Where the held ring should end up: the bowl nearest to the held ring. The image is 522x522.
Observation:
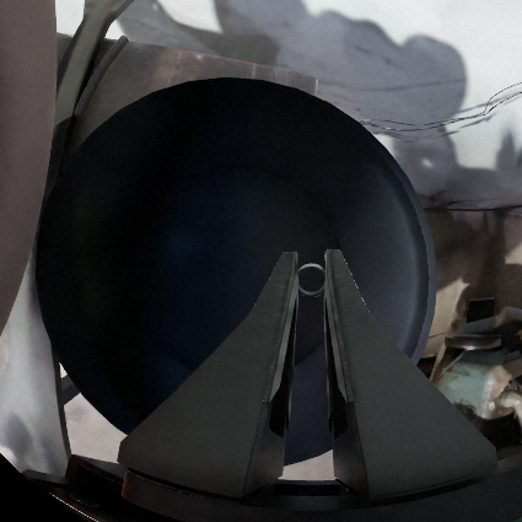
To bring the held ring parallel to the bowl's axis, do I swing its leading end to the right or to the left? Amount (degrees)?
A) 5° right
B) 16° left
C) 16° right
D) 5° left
B
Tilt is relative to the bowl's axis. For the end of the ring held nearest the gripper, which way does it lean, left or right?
left
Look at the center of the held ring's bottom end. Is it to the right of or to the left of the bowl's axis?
Right
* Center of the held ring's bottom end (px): (311, 279)
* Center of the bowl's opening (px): (240, 279)
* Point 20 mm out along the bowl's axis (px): (243, 281)
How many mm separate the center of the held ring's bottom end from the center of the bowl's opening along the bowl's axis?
Hard to tell from nearly end-on: probably 9 to 22 mm. A look from the side would settle it.
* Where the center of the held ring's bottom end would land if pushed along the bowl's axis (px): (300, 277)
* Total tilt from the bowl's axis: 19°
